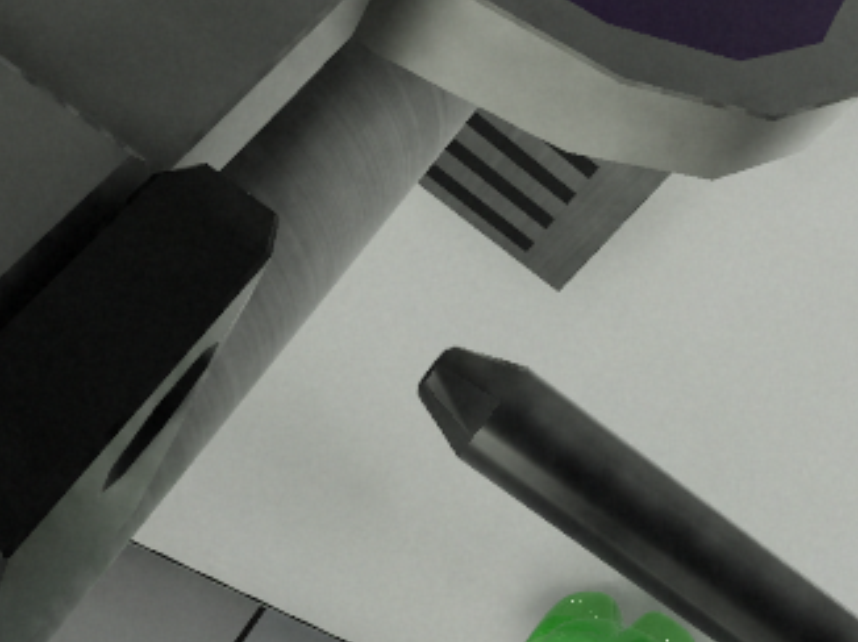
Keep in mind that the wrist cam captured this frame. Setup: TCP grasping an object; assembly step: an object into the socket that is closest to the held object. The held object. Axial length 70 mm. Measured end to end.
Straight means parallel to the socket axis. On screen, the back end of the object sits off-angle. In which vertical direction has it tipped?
Down
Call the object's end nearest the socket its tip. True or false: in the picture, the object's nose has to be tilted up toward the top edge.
False
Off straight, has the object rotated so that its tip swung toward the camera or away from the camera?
Away from the camera
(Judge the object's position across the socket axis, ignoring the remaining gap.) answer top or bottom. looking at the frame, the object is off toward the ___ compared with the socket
top
